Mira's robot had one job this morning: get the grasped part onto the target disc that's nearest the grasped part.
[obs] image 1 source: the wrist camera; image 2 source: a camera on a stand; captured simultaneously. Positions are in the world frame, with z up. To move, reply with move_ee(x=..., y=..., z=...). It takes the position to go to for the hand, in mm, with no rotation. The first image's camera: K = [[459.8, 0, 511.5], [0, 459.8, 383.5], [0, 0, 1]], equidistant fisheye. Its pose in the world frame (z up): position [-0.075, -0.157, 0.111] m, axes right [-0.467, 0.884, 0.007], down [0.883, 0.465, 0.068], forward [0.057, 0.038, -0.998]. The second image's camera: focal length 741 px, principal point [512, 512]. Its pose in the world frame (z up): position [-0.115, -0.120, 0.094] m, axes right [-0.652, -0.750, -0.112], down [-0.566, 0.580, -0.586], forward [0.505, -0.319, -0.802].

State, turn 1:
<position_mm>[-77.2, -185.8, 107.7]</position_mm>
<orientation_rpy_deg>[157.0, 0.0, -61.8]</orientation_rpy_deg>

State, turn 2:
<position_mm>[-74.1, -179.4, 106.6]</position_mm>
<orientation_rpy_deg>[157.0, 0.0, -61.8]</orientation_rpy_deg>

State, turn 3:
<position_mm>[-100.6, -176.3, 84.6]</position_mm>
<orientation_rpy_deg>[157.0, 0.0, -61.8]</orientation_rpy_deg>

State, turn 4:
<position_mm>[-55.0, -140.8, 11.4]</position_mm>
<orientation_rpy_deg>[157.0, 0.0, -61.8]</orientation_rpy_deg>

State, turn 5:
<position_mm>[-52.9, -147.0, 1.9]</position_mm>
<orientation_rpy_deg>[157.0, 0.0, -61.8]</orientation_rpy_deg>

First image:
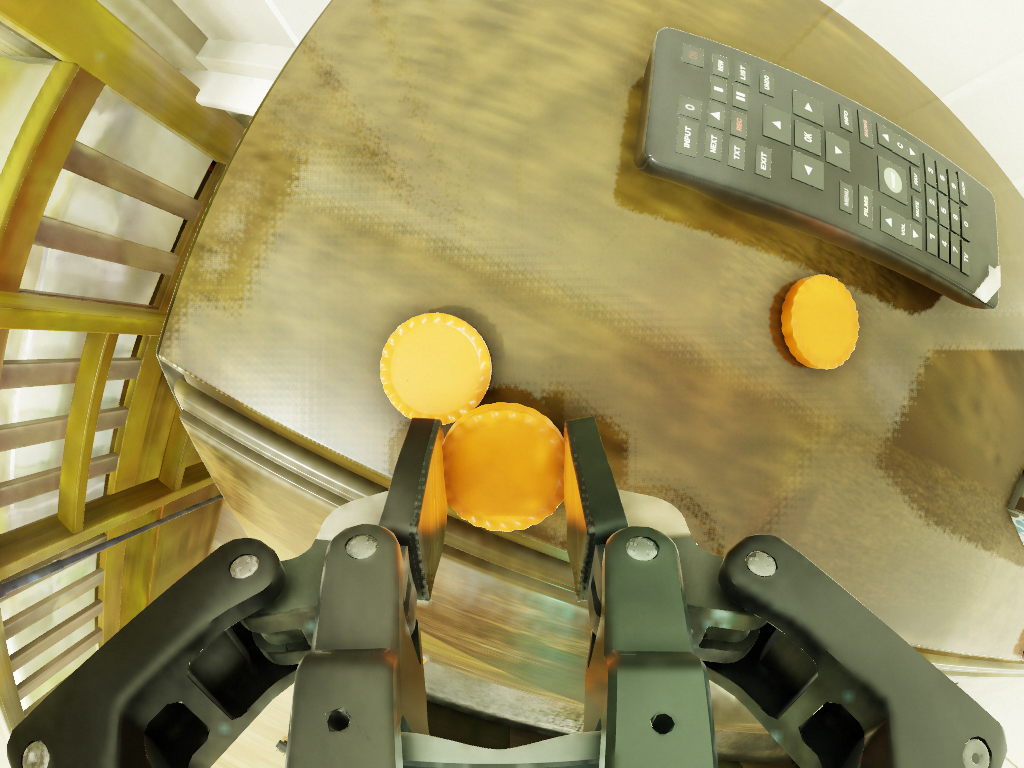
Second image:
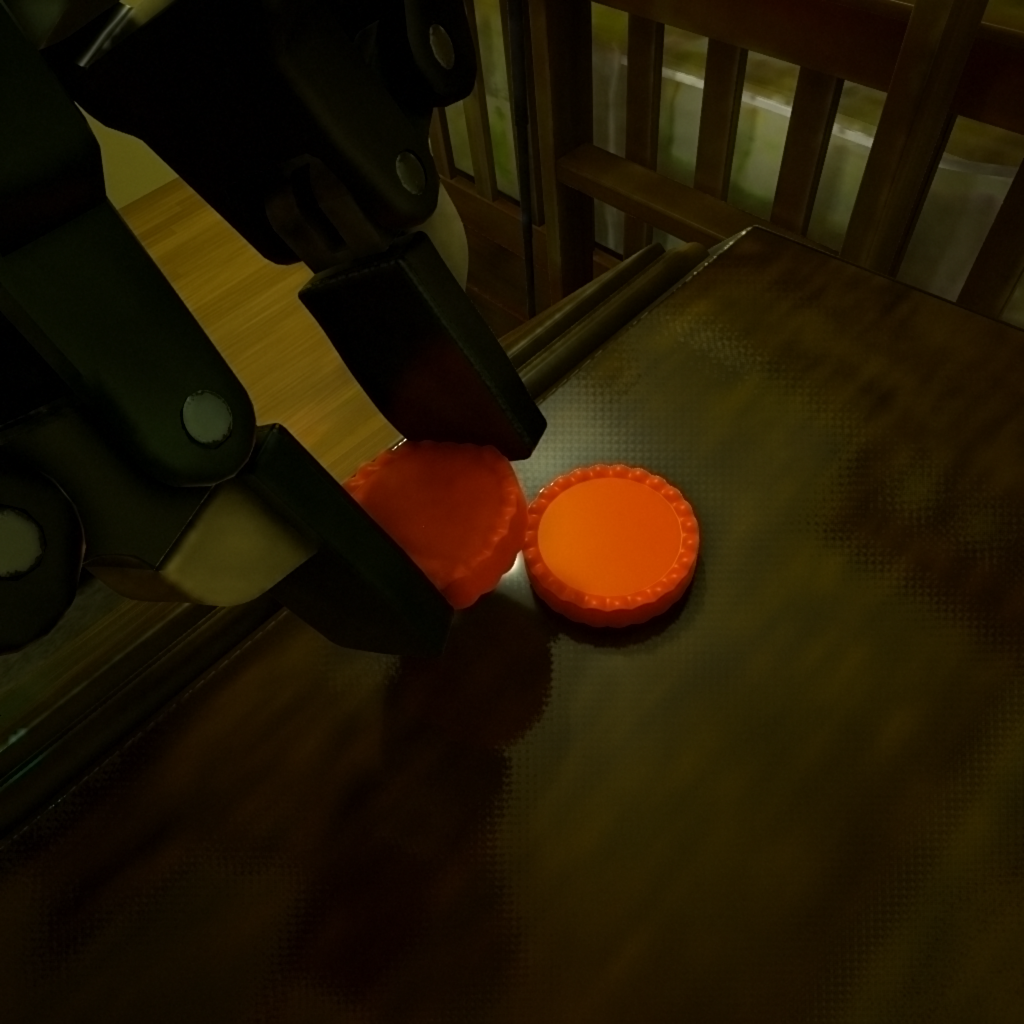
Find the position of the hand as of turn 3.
[-100.6, -176.3, 84.6]
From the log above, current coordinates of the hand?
[-52.9, -147.0, 1.9]
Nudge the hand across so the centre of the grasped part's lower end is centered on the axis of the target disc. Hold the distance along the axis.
move_ee(x=-63.7, y=-175.1, z=1.9)
